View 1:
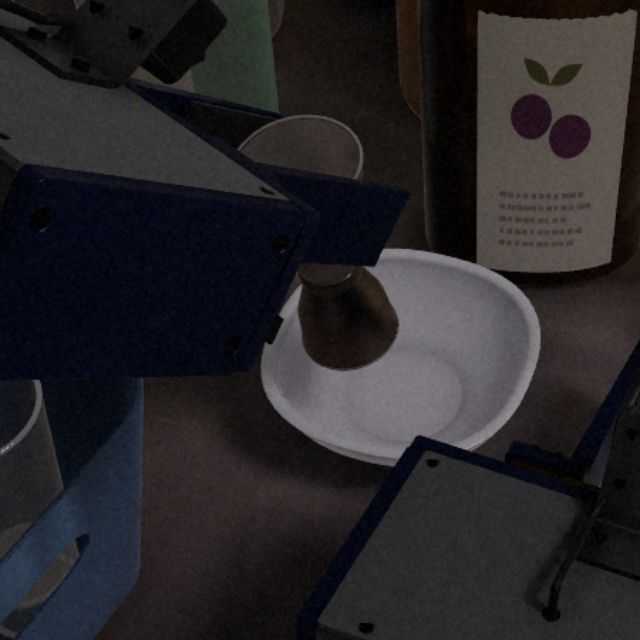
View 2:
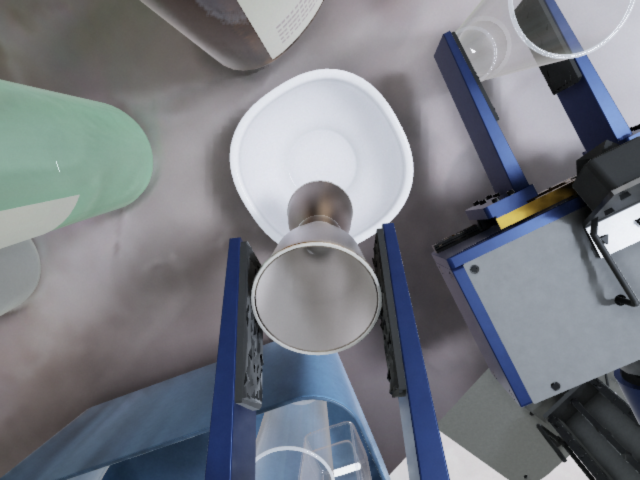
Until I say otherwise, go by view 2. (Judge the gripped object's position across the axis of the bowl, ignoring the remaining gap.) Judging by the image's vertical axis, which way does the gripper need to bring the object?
Up
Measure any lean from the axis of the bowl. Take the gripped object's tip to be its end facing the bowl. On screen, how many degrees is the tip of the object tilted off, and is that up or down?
10°, up
